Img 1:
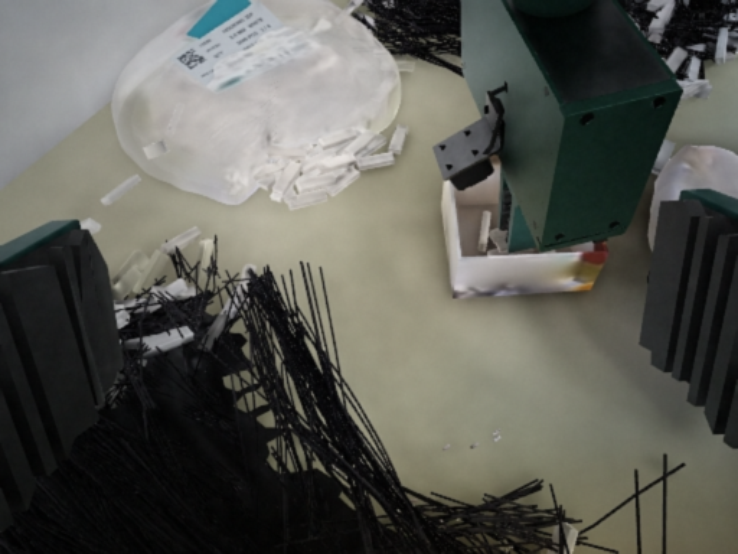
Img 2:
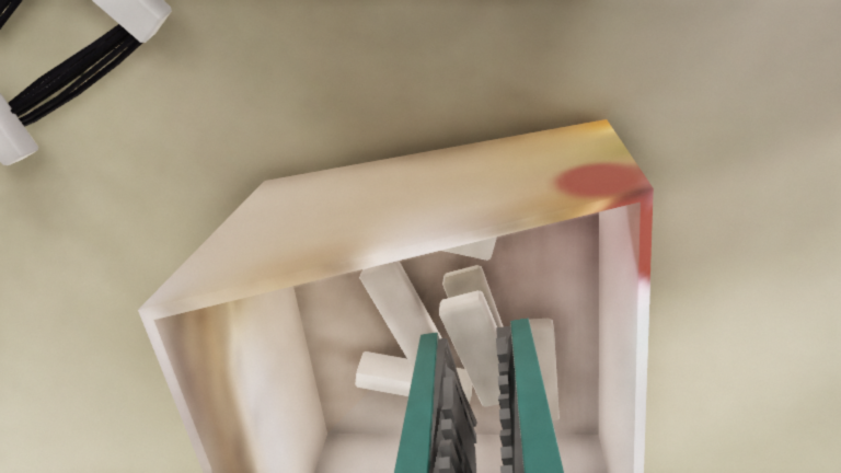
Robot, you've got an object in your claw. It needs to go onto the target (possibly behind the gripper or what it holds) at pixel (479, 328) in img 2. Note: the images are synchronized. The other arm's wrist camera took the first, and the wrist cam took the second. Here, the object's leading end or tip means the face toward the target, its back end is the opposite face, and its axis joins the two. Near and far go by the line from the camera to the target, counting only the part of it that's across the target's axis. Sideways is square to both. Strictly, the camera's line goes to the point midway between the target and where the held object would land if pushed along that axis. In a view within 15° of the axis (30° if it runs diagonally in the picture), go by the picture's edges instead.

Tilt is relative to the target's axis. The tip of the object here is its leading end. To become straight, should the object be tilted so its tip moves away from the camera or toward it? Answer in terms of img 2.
It should be tilted so its tip moves away from the camera.
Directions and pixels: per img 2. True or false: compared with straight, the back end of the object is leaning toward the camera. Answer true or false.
false
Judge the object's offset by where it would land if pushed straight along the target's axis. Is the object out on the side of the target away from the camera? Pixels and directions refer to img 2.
No
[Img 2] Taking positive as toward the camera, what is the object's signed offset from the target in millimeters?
+3.7 mm
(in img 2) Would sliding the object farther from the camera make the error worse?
No
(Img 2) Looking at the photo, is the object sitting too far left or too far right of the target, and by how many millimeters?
Too far right, 0.7 mm
